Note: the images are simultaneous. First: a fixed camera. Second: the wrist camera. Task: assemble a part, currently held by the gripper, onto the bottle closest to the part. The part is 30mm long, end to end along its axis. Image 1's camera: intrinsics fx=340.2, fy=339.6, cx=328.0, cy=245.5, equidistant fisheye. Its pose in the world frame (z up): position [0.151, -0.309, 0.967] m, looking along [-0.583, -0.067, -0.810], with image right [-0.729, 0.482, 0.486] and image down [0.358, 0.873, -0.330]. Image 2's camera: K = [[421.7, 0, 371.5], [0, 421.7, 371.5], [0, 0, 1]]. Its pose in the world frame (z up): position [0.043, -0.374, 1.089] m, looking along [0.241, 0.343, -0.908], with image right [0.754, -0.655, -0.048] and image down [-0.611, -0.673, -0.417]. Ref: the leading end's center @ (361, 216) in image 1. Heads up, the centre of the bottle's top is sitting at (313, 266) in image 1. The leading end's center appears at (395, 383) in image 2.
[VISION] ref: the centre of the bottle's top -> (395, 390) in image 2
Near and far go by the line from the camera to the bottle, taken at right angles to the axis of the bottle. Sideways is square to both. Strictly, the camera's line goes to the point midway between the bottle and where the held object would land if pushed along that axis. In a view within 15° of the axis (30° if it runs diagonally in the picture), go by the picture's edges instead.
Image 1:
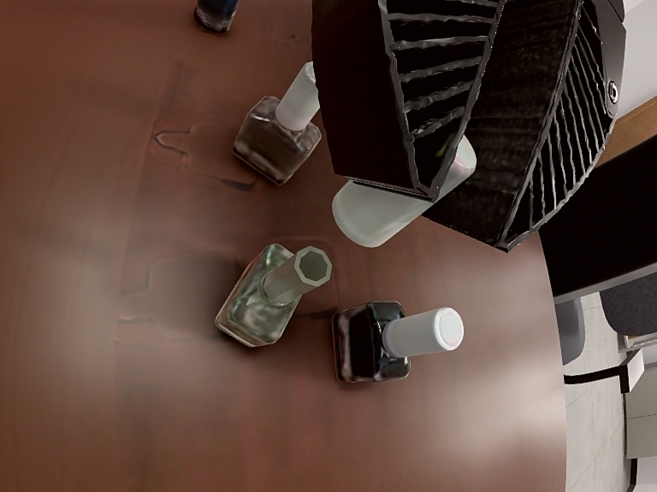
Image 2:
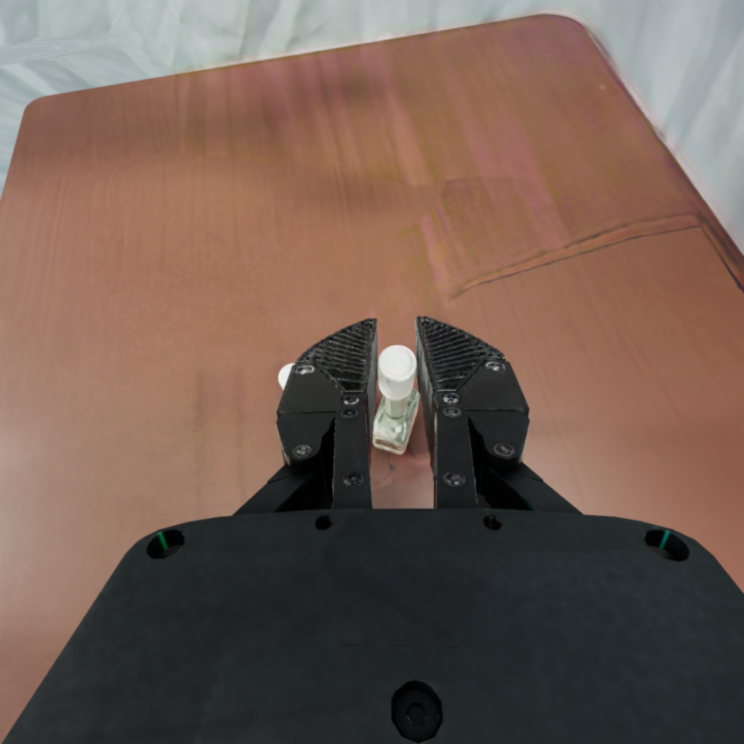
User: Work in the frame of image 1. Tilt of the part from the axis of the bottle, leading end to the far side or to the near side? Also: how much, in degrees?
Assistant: 4.8° to the near side
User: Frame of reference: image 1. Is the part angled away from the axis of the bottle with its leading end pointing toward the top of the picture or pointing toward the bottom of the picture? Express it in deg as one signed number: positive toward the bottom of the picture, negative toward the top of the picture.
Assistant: 5.4
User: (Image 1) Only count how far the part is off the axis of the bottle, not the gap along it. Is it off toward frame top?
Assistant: Yes
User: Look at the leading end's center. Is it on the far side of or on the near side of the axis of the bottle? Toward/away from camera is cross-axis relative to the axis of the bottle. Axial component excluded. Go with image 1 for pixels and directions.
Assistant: Far side
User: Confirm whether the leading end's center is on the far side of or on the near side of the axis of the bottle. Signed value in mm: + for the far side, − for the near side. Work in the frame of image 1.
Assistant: 4.3
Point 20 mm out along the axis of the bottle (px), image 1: (351, 242)
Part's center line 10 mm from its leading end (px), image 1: (386, 194)
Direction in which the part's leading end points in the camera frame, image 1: [-0.49, 0.44, 0.75]
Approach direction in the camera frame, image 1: [-0.49, 0.33, 0.81]
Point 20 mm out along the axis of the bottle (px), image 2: (396, 375)
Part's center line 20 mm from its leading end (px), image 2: (396, 370)
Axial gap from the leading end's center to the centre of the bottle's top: 23.4 mm
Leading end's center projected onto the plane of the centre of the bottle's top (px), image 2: (395, 400)
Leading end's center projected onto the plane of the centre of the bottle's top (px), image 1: (316, 248)
